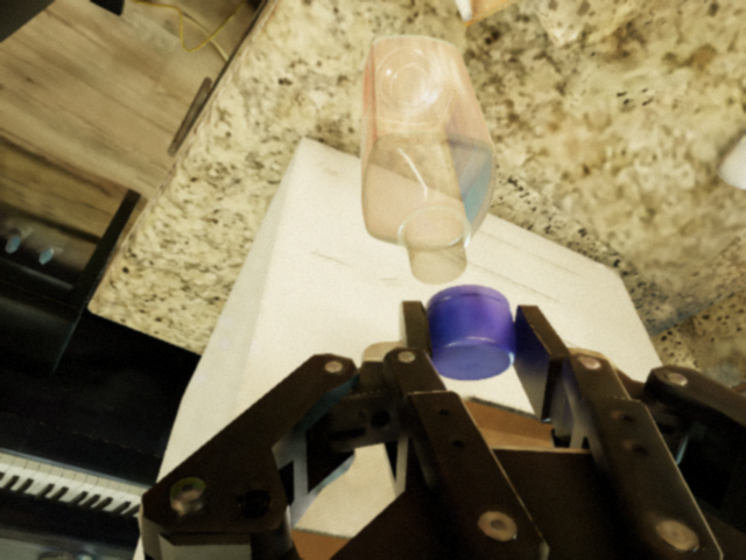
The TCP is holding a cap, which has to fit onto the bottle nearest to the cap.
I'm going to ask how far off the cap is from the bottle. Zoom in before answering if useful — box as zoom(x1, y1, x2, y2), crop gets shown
zoom(320, 160, 580, 420)
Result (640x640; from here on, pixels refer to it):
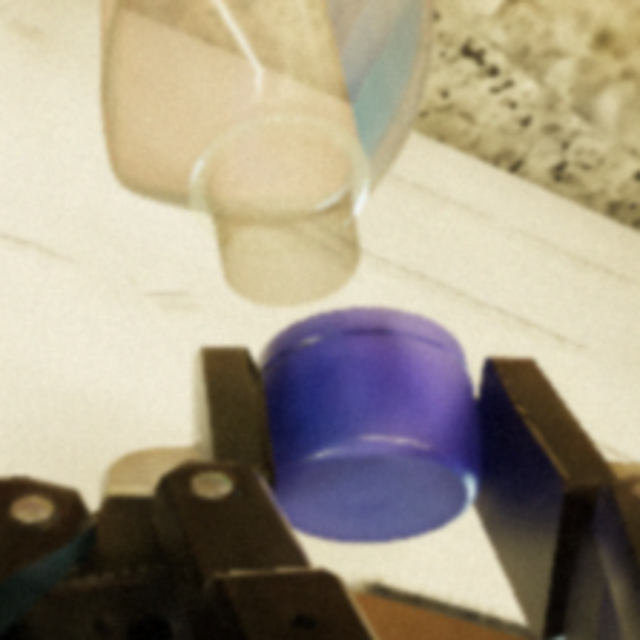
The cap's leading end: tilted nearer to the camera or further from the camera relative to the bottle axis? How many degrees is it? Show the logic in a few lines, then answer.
If it were straight, the cap would be seen about 50° from end-on
It's seen about 56° from end-on
Its back end leans 56 - 50 = 6° further from the camera, so its leading end points nearer to the camera
Final answer: 6 deg nearer
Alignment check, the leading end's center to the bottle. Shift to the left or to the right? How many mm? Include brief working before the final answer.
Leading end at (358,365), bottle at (291,261)
Gap along the axis ≈ 30.9 mm
Pushed straight on, it lands at (329,221)
Its miss has a component of 44.9 px to the right
Scale that way ≈ 6.17 px/mm
Offset = 44.9 / 6.17 = 7.3 mm
Final answer: 7.3 mm left
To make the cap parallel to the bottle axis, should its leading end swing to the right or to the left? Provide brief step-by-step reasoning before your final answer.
Leading end at (358,365)
20 mm back along its center line: (369,489)
If it were straight, that would be at (380,479)
The difference has a component of 13.4 px to the left
At about 7.63 px/mm, that's 13.4 / 7.63 = 1.8 mm
Its back end leans asin(1.8 / 20) = 5° that way, so its leading end points to the right
Final answer: left
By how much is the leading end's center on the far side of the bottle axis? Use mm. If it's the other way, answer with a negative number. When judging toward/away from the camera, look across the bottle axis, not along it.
-7.3
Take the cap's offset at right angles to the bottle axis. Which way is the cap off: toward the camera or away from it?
Toward the camera, 7.3 mm.
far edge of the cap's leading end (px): (367,419)
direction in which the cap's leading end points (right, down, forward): [0.04, -0.80, 0.60]
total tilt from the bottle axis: 8 deg
